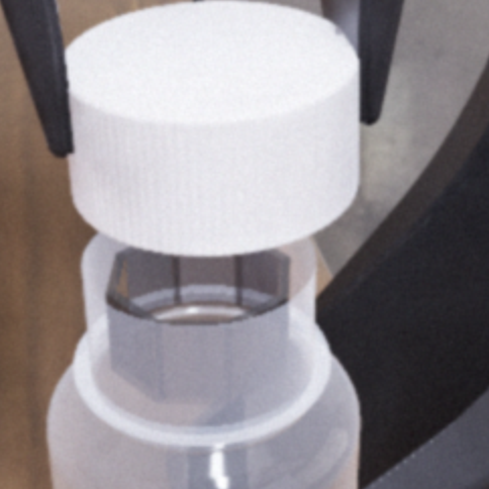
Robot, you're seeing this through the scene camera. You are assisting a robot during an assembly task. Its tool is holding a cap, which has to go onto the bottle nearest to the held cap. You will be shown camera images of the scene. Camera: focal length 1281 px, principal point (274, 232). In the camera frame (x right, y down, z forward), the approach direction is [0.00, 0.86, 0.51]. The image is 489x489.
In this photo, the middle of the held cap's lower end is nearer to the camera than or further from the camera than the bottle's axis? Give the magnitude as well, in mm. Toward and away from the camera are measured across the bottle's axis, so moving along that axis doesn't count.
nearer, 1.6 mm

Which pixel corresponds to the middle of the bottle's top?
(199, 274)

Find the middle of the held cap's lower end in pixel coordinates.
(215, 181)

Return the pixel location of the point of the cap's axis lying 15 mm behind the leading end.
(210, 74)

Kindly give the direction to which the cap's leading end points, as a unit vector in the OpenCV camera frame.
[0.02, 0.86, 0.52]

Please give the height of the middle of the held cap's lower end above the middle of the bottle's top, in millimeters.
15.2 mm

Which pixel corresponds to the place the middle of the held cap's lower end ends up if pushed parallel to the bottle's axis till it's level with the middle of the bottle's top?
(218, 279)
